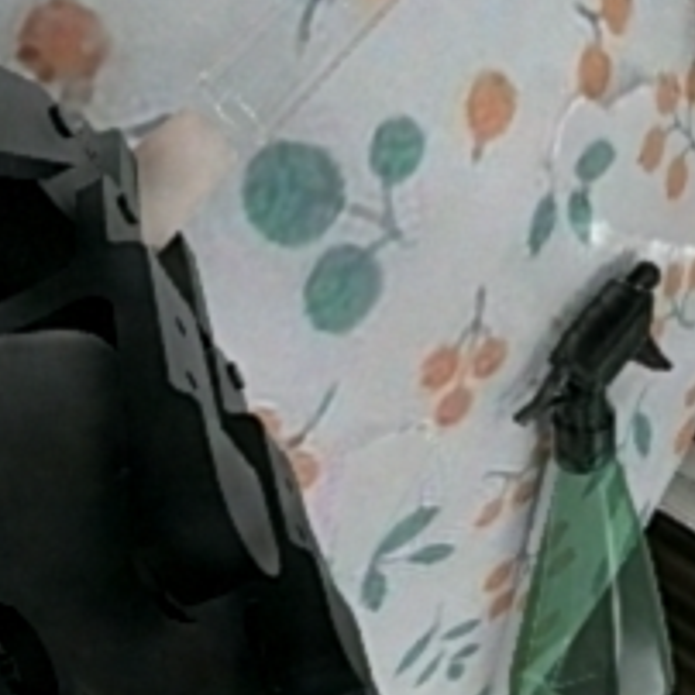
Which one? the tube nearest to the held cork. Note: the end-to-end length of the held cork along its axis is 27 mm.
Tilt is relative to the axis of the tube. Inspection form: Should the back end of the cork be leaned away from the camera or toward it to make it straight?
The back end should be leaned 7° away from the camera.
